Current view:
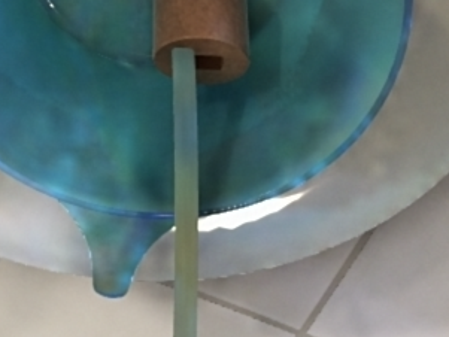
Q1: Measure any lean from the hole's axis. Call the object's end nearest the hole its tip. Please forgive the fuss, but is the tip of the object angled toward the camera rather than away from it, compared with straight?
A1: Yes
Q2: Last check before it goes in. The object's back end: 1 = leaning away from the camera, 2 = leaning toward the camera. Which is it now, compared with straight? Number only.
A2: 1
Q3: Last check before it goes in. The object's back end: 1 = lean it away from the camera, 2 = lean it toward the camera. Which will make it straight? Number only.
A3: 2
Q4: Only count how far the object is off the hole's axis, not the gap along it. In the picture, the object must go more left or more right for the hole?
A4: More right
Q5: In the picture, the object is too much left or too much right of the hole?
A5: Too much left
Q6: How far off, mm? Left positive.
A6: 3.9 mm
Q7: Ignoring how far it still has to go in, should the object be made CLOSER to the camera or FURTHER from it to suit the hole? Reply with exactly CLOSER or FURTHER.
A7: FURTHER
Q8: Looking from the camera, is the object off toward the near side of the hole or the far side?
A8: Near side
